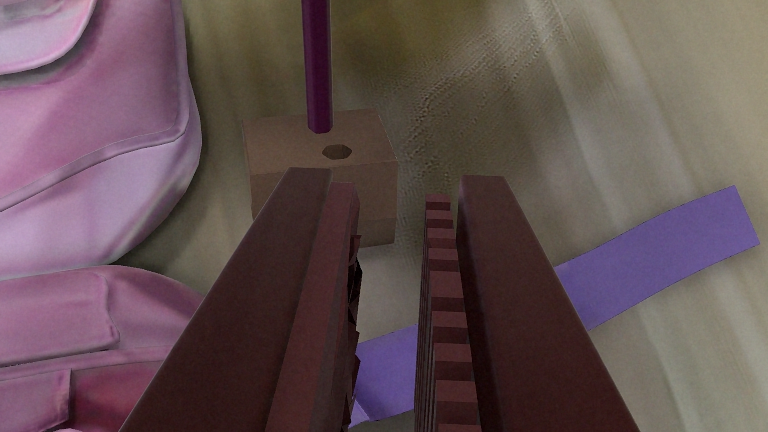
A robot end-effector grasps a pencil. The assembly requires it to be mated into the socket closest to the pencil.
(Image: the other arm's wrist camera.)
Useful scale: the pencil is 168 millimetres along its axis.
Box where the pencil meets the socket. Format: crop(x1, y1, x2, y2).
crop(210, 20, 410, 220)
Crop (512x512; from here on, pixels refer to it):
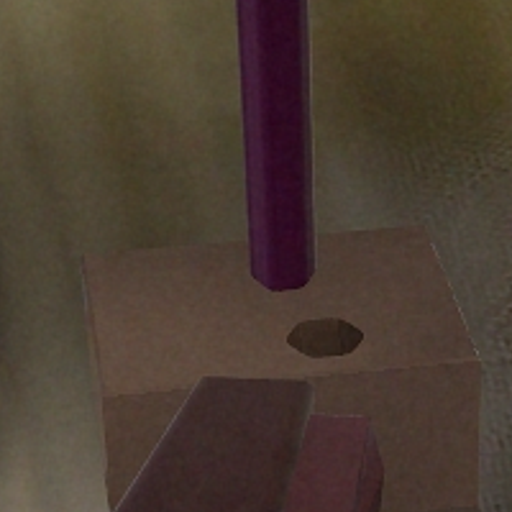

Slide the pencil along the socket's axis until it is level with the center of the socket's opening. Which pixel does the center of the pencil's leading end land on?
(286, 367)

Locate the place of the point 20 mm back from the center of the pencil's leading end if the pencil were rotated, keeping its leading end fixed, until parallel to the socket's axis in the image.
(278, 127)

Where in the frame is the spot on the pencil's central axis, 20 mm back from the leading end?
(278, 140)

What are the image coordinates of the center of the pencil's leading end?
(283, 273)

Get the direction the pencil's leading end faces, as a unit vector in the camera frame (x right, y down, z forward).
[-0.02, 0.72, 0.69]

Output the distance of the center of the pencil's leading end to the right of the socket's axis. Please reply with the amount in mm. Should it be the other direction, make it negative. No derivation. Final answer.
-5.1

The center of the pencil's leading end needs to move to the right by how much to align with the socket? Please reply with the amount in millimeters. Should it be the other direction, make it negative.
5.1

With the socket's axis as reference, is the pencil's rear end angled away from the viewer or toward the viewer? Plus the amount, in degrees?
9° toward

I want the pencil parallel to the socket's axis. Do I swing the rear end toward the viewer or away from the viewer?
away

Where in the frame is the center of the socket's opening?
(325, 337)

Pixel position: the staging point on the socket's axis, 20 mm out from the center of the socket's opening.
(322, 201)

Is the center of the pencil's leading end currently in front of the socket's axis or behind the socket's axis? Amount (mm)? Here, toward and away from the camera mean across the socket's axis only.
7.1 mm in front

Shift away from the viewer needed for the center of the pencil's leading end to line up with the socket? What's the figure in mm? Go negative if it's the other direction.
7.1
